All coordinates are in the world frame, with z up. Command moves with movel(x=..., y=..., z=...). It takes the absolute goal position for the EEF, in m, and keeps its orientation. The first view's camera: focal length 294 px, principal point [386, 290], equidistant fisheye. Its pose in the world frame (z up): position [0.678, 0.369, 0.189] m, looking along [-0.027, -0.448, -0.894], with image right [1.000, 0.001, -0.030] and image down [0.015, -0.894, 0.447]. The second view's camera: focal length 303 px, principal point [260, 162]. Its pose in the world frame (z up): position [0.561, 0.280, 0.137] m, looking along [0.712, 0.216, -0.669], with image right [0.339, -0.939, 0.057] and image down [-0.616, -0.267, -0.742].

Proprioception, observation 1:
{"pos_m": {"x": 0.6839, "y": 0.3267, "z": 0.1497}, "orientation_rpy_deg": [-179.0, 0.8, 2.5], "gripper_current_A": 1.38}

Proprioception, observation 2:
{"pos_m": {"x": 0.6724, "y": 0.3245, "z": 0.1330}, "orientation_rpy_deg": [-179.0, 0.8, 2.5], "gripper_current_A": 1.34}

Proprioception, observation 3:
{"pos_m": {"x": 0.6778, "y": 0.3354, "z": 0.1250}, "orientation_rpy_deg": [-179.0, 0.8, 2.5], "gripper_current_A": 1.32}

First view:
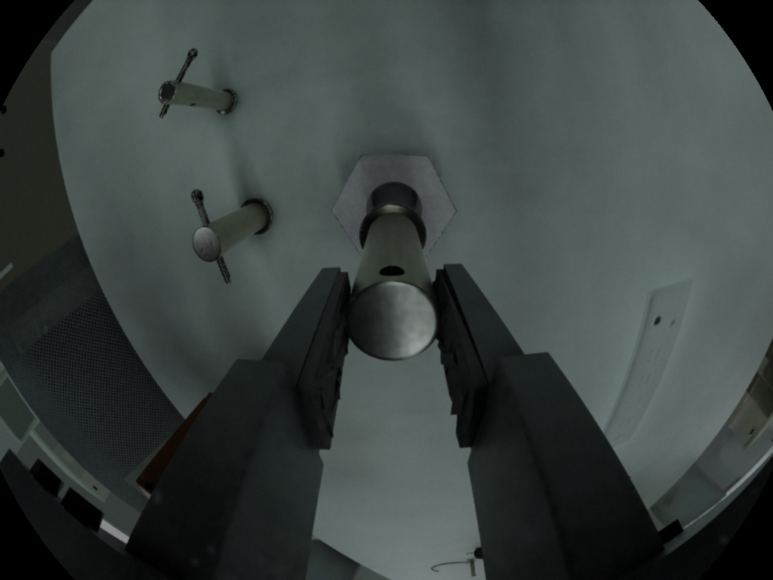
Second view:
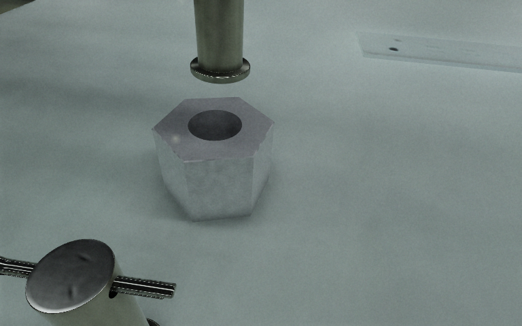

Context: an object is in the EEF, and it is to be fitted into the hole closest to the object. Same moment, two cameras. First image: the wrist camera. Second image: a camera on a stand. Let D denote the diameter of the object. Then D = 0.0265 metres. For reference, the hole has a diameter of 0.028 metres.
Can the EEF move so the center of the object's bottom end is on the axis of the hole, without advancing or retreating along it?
movel(x=0.6781, y=0.3397, z=0.1250)

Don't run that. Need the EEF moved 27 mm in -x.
movel(x=0.6508, y=0.3354, z=0.1250)
